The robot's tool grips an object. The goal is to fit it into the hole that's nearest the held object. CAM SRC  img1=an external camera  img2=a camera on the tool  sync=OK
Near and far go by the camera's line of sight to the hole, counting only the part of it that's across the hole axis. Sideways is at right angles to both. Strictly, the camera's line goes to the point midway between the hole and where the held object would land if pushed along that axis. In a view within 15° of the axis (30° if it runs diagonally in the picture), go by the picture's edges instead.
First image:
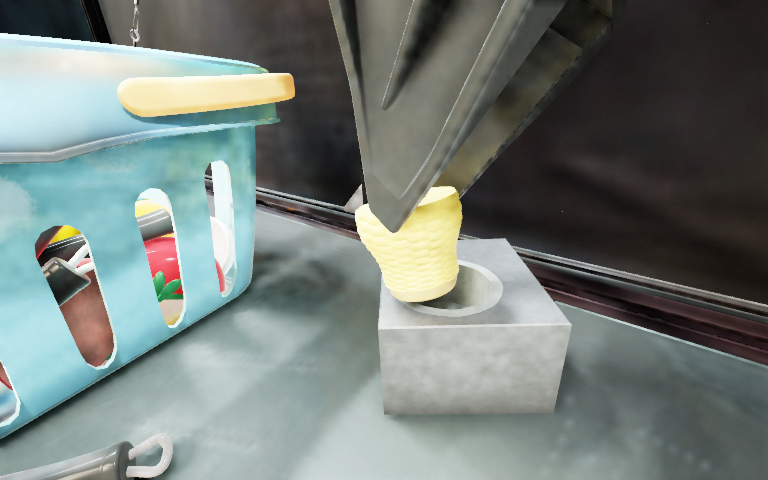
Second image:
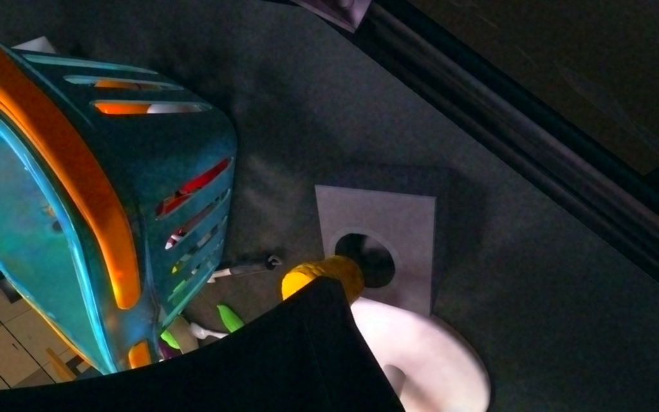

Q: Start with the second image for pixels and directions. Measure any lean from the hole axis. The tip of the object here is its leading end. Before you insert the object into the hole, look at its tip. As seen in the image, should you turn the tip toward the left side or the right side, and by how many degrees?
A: The left side, 12.9 degrees

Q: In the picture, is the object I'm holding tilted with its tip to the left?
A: No

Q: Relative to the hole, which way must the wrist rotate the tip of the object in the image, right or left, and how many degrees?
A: Left, 12.9 degrees

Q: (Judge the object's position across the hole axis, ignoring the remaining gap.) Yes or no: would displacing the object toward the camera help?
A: Yes

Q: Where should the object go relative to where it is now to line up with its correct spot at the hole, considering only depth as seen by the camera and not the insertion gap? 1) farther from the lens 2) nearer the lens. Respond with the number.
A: 2

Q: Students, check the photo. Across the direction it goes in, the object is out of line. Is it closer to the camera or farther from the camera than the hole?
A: Farther

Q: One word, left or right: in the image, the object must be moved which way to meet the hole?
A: right

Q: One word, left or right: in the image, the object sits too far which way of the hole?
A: left
